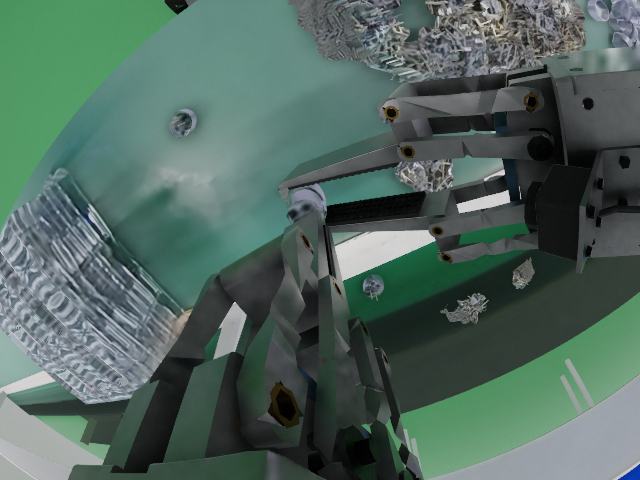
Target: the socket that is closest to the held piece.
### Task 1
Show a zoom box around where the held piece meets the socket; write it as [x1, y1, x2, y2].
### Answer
[260, 170, 360, 270]
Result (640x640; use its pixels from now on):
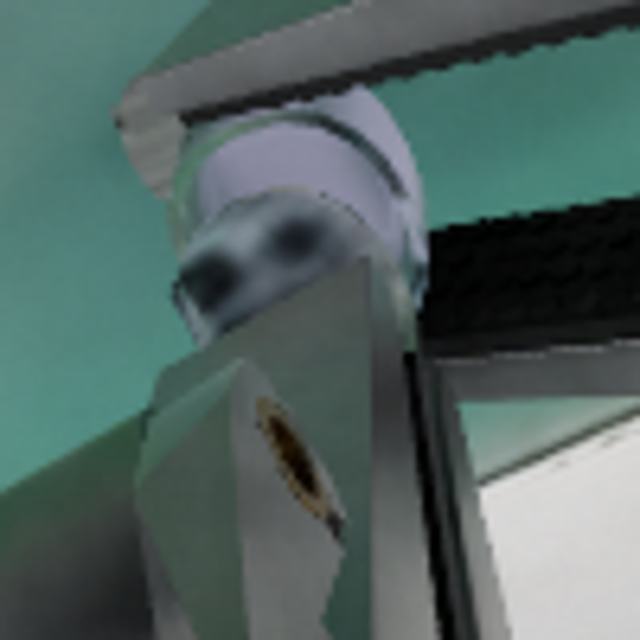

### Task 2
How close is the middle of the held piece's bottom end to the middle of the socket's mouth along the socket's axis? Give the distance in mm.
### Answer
7 mm

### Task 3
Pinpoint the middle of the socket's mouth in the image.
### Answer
(300, 241)

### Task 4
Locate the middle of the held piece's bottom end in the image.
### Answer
(298, 309)

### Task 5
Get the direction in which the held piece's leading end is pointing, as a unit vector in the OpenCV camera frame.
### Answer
[-0.03, -0.42, 0.91]

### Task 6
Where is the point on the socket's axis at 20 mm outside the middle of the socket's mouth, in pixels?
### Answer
(294, 345)

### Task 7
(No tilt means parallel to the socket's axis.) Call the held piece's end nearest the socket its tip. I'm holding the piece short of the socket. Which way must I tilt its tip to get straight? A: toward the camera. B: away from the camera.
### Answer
A

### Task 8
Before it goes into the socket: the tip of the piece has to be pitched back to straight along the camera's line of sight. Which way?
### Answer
Toward the lens

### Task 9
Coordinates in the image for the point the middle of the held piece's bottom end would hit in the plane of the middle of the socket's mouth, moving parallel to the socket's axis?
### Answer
(300, 275)

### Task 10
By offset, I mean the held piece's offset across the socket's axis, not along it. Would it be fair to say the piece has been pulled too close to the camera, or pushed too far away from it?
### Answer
pushed

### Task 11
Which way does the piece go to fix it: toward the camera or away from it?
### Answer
Toward the camera, 4 mm.
